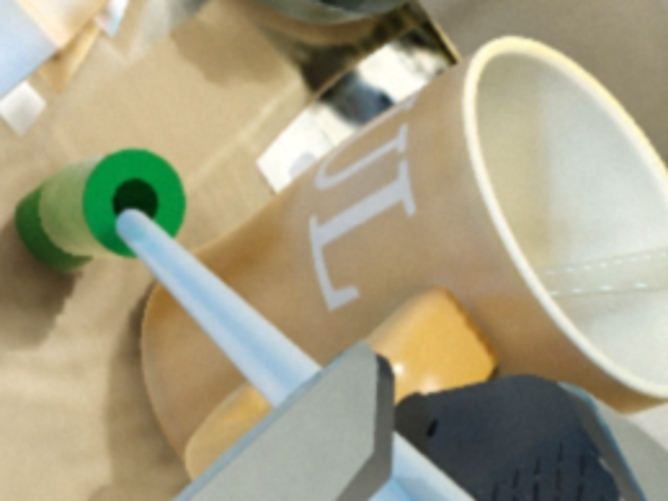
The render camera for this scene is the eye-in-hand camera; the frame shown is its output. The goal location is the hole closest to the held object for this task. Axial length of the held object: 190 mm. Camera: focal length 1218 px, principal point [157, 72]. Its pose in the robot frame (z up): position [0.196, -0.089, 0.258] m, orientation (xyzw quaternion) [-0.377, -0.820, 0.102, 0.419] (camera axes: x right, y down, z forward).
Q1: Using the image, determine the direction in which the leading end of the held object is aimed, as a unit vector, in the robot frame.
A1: [-0.70, 0.01, -0.71]

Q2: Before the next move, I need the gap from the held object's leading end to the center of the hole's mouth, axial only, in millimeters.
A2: 4.8 mm

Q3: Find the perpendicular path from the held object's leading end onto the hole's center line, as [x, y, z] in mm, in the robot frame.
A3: [-4.9, -1.9, 3.0]

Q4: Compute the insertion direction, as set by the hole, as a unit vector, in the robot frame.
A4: [-0.52, 0.00, -0.85]

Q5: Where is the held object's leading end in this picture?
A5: [132, 225]

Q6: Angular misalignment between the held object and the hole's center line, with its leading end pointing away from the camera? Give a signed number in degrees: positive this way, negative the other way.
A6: 10

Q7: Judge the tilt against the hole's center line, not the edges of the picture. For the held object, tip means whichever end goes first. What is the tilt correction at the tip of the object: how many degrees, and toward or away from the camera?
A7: 10° toward the camera

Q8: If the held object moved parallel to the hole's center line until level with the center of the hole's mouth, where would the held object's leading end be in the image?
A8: [125, 225]

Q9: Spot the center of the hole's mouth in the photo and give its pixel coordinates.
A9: [135, 202]

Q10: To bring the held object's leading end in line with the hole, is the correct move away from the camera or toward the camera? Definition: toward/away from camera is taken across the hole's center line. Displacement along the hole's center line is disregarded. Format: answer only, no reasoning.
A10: away

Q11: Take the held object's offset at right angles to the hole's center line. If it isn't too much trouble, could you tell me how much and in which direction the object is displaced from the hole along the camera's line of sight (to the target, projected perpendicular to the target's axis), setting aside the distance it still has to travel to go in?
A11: 2.9 mm toward the camera

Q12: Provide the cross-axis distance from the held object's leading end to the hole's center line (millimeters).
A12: 6.1 mm

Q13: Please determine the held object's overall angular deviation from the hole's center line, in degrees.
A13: 13°
